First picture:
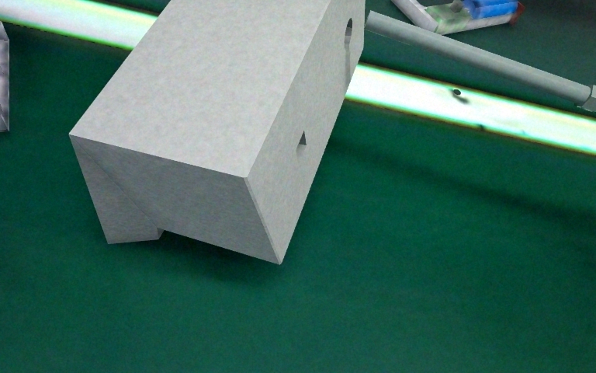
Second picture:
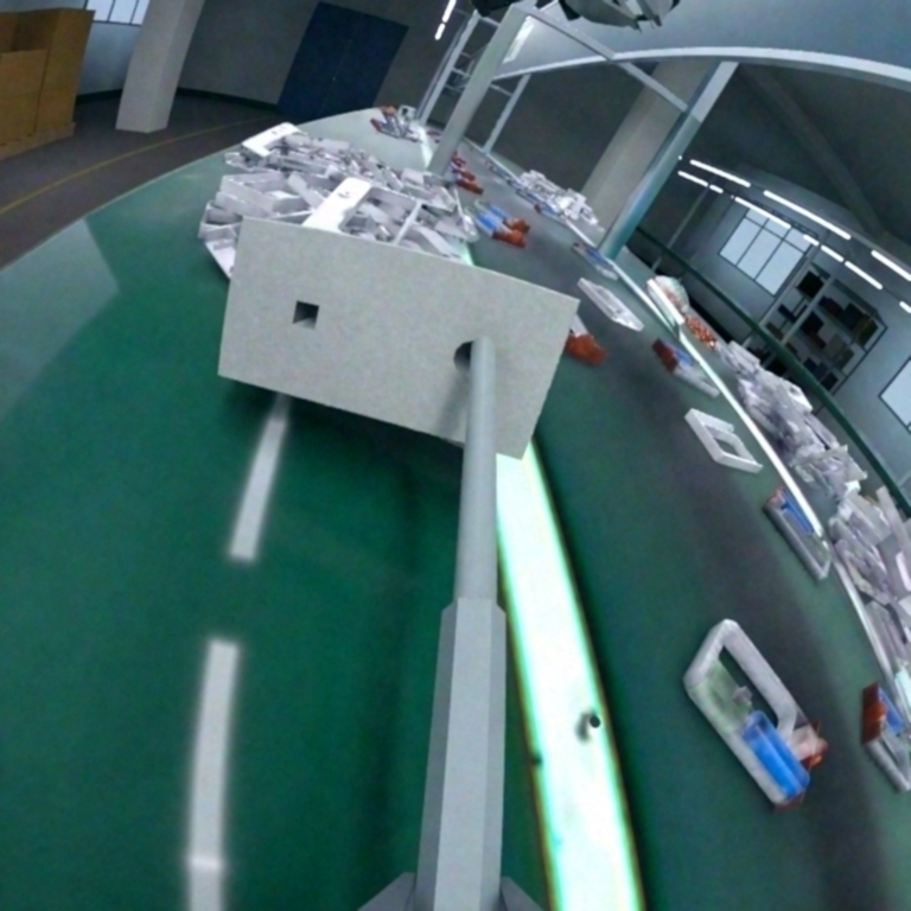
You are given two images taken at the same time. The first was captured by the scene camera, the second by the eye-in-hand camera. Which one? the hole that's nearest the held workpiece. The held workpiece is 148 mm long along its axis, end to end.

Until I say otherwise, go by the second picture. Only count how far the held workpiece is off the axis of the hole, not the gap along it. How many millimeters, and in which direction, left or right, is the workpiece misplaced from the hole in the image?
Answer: 3 mm, right
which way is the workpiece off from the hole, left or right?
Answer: right
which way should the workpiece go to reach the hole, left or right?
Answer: left
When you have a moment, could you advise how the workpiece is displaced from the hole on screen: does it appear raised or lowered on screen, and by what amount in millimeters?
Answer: Raised, 6 mm
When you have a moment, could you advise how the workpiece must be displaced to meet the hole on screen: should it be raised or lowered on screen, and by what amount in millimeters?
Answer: Lowered, 6 mm
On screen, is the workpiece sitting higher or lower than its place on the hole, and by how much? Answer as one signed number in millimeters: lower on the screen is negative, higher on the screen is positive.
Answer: +6 mm
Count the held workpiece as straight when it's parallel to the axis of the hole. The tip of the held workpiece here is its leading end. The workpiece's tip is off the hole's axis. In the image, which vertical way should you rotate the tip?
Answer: Down
